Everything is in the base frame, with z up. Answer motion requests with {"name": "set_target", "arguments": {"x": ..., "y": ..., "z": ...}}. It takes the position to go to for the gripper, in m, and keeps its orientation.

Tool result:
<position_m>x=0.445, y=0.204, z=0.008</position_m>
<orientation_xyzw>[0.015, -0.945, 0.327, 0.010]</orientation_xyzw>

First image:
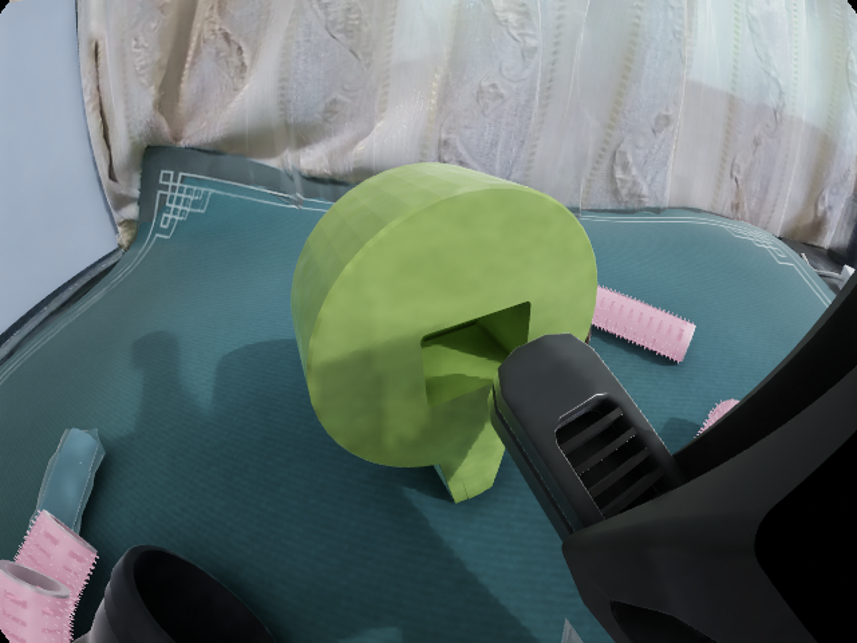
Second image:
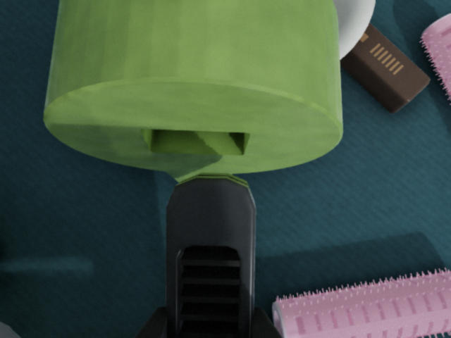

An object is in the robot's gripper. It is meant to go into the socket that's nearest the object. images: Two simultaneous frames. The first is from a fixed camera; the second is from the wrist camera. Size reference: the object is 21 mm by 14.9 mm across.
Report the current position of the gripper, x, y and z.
x=0.445, y=0.204, z=0.008
